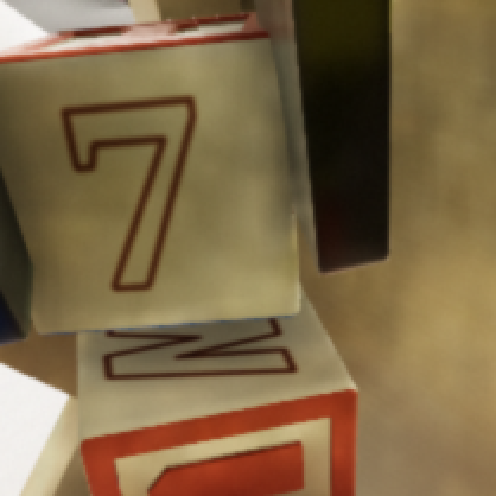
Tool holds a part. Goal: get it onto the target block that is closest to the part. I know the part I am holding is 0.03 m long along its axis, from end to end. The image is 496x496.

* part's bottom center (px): (183, 275)
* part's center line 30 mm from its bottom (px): (145, 32)
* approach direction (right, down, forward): [0.04, 0.86, 0.51]
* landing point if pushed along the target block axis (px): (186, 294)
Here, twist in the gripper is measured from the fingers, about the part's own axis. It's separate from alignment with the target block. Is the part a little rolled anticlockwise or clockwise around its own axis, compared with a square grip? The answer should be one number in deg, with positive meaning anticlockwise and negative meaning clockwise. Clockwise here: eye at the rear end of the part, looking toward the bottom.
-9.3
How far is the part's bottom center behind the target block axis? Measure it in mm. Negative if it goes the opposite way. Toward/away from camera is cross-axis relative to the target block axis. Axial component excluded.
10
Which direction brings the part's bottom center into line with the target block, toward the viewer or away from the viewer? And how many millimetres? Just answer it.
toward, 10 mm
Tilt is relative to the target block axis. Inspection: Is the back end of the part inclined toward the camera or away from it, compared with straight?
The back end is inclined 6.6° away from the camera.
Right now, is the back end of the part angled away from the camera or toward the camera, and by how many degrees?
Away from the camera, 6.6 degrees
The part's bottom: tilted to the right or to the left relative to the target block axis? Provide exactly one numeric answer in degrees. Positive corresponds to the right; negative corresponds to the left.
1.9
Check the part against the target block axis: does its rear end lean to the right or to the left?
left
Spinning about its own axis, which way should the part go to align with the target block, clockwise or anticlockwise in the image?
It should go anticlockwise.
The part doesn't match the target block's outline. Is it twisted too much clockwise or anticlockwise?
clockwise
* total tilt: 6.9°
